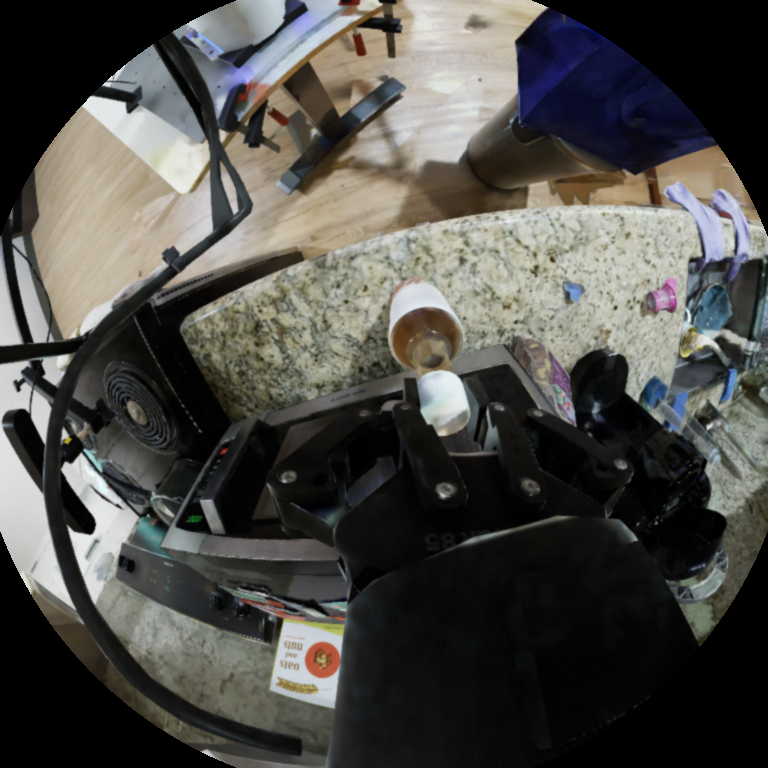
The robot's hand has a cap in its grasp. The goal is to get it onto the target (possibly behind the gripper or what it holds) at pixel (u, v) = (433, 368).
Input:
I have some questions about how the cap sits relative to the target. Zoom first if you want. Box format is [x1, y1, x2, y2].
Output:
[390, 320, 520, 450]
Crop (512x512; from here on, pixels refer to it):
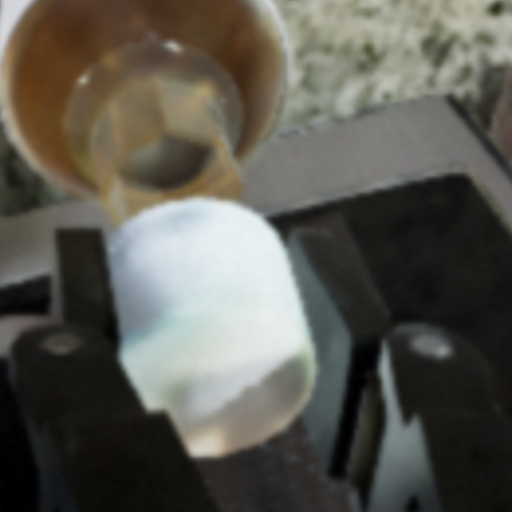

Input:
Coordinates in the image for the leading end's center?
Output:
(190, 277)

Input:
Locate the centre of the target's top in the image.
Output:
(172, 192)

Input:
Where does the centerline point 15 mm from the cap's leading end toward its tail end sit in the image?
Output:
(201, 346)

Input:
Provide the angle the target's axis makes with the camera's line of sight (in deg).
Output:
29

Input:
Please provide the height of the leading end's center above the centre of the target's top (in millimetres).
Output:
27

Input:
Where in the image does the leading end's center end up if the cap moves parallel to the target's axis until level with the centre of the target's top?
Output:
(170, 192)

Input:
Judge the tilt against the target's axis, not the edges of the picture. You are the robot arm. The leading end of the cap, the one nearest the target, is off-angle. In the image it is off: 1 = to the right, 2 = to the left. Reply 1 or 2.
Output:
1

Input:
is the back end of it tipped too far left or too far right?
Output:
left

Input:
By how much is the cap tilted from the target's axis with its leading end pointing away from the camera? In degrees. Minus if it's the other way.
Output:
-8

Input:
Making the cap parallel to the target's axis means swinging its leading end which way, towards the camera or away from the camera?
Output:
away
